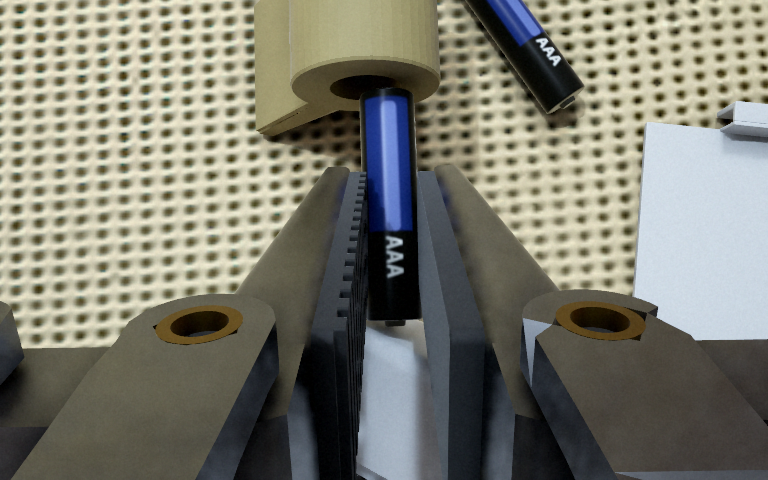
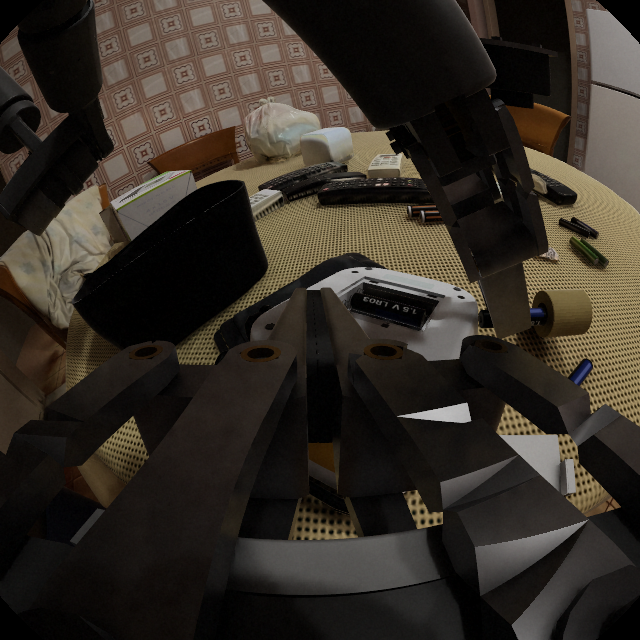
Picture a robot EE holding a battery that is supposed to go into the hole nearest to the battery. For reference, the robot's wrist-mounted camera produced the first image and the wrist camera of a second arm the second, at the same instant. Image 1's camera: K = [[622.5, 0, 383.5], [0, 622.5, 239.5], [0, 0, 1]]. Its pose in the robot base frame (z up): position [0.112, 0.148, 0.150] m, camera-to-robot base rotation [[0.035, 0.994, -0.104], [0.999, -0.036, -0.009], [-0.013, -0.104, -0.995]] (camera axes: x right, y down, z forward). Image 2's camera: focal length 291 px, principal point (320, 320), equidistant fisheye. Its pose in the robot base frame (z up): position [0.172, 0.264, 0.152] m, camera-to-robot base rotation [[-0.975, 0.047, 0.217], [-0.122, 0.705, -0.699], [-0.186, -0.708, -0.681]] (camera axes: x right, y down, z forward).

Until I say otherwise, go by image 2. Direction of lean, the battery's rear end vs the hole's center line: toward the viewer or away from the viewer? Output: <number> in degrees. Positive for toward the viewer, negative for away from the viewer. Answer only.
1
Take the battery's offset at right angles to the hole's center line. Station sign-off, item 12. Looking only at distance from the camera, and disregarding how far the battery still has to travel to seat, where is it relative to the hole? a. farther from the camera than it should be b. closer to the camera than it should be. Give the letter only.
b
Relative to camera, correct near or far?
Far
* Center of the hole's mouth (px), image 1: (365, 88)
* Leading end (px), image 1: (386, 94)
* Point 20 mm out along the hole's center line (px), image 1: (369, 188)
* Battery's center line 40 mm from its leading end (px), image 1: (394, 302)
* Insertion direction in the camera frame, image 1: [-0.03, -0.99, 0.10]
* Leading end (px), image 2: (542, 316)
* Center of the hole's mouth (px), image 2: (542, 314)
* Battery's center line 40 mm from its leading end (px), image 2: (485, 319)
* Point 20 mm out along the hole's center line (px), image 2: (515, 315)
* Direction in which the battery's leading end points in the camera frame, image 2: [0.98, -0.04, -0.21]
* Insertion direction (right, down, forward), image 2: [0.98, -0.05, -0.22]
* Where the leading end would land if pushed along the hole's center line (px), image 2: (545, 316)
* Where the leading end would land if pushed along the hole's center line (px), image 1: (386, 83)
